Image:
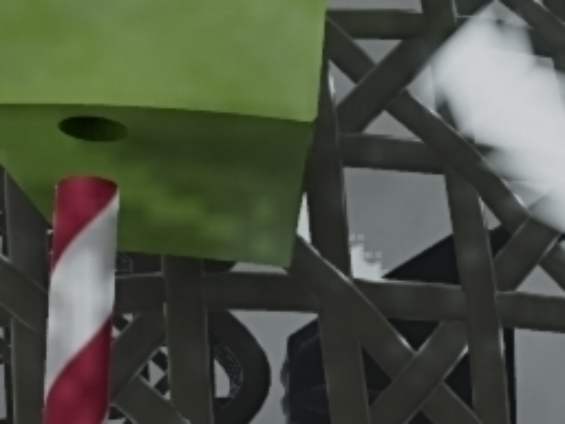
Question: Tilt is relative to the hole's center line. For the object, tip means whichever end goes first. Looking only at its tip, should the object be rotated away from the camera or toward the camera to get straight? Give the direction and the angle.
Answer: Toward the camera, 4°

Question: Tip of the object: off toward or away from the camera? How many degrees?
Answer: Away, 4°

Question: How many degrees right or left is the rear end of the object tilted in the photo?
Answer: 4° right.

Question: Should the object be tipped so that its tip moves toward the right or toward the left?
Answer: Its tip should move toward the right.
